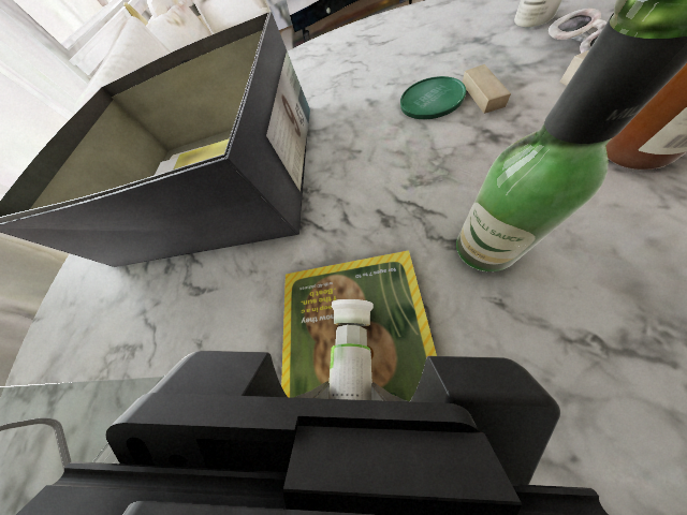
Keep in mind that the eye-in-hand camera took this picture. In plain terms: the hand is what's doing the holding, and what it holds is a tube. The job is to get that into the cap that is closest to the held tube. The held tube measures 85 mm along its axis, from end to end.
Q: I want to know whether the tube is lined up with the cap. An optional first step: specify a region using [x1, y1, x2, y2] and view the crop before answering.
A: [270, 290, 400, 420]
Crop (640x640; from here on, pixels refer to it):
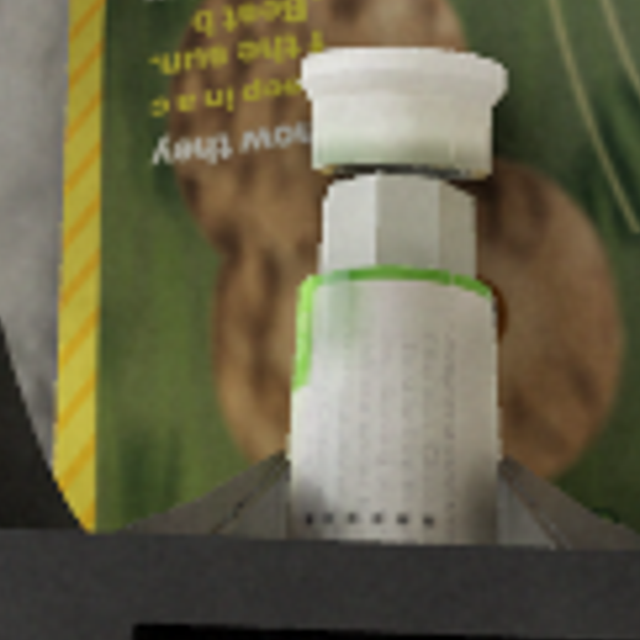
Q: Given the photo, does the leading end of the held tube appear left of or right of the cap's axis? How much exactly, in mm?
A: Left, 0.3 mm
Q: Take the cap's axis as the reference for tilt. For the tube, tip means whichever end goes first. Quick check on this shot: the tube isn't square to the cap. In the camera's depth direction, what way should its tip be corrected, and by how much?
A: Toward the camera, 16°
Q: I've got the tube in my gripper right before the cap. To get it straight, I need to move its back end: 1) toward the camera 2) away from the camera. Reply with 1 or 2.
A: 2
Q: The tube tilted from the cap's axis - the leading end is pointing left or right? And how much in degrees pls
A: Left, 1 degree
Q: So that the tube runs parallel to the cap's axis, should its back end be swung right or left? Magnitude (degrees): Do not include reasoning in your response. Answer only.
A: Left, 1 degree
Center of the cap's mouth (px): (399, 171)
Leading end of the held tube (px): (397, 200)
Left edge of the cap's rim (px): (321, 168)
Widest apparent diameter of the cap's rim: 155 px
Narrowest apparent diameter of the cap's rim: 14 px
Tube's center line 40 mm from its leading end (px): (392, 501)
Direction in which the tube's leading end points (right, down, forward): [0.04, -0.78, 0.62]
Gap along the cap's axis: 4.6 mm
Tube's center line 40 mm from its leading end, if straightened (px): (389, 498)
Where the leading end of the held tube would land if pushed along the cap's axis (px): (398, 169)
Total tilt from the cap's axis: 16 degrees
